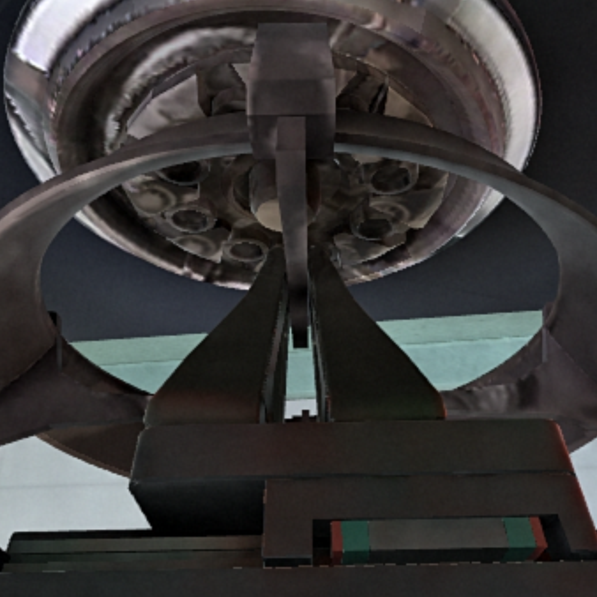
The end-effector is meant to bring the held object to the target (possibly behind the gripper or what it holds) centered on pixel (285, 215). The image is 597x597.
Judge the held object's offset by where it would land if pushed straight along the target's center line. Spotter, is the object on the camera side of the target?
No
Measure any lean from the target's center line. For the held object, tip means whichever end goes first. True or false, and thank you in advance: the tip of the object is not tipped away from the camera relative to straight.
False
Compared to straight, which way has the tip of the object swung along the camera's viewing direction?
Away from the camera
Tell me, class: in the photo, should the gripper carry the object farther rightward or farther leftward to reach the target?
It should carry it farther leftward.
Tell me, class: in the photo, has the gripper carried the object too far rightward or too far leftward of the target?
It has carried it too far rightward.
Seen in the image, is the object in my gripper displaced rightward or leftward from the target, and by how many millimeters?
Rightward, 8 mm
